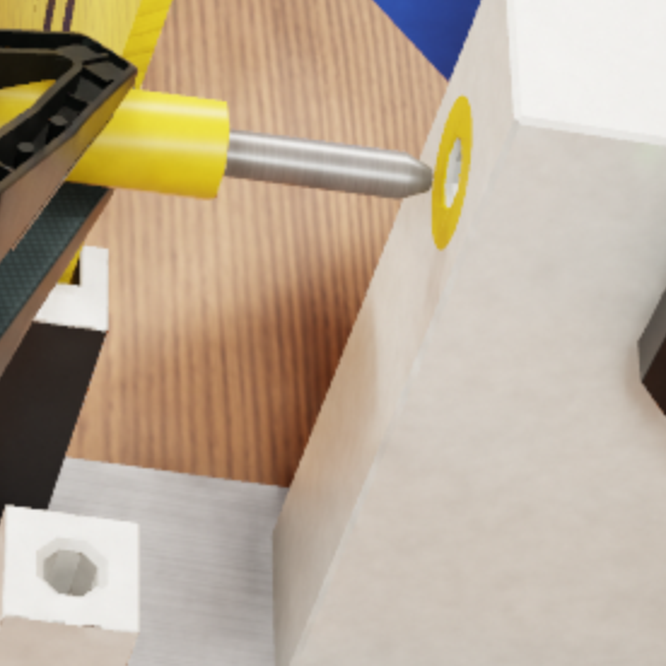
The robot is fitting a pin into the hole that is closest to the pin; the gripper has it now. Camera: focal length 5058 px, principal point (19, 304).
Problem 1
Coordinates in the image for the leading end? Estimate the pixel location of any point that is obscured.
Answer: (430, 179)
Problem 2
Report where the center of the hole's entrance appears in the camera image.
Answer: (451, 172)
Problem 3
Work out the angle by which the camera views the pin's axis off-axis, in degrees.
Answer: 75.8
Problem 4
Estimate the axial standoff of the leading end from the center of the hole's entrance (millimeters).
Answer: 3.7
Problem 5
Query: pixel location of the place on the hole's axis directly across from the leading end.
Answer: (430, 169)
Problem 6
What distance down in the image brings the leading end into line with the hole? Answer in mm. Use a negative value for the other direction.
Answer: -1.7
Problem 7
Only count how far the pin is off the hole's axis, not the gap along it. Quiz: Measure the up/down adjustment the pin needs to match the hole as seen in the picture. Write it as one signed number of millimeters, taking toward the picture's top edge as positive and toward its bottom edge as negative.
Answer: +1.7 mm
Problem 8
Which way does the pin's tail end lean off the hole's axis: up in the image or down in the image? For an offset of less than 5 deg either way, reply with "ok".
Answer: ok
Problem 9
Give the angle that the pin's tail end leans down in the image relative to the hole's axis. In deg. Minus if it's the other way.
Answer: 0.6
